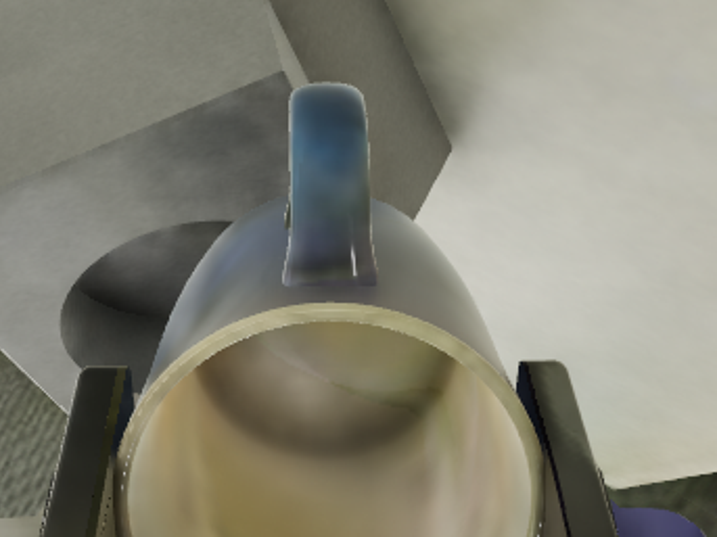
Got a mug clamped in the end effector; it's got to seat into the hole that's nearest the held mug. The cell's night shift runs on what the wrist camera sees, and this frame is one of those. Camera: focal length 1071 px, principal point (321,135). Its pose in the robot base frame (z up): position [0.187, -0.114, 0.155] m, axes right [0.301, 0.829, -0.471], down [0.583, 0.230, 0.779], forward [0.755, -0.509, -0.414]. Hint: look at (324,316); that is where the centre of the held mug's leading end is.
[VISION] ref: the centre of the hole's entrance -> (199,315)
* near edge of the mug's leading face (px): (309,188)
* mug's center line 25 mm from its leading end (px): (325,373)
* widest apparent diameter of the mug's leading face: 269 px
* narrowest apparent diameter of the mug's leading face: 248 px
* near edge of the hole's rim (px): (174,225)
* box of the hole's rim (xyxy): [59, 220, 331, 396]
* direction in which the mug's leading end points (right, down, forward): [-0.01, -0.25, 0.97]
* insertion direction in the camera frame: [-0.21, -0.66, 0.72]
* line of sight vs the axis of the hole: 52 degrees
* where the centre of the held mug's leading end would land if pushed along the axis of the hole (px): (305,245)
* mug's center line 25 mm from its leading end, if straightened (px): (352,423)
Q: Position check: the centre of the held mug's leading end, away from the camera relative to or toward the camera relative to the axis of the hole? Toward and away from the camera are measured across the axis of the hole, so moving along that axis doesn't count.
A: toward
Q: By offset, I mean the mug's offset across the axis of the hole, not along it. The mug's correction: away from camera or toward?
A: Away from the camera.
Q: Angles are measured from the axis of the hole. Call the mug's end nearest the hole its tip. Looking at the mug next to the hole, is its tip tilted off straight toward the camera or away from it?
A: Its tip is tilted off away from the camera.
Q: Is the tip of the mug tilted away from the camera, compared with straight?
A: Yes
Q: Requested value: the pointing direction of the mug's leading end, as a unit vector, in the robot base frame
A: [0.59, -0.56, -0.59]
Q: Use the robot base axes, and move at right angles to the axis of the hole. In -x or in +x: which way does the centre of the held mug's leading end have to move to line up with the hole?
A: +x
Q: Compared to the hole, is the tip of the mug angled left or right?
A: Right.
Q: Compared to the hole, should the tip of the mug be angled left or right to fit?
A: Left.
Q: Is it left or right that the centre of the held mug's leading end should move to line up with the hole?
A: left
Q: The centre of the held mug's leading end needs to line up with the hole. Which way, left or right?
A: left
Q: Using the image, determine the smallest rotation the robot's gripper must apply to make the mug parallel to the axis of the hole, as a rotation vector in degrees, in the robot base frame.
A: [0, 22, -21]
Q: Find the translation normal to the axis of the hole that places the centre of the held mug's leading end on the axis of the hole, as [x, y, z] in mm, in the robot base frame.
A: [8.6, -19.9, 20.4]
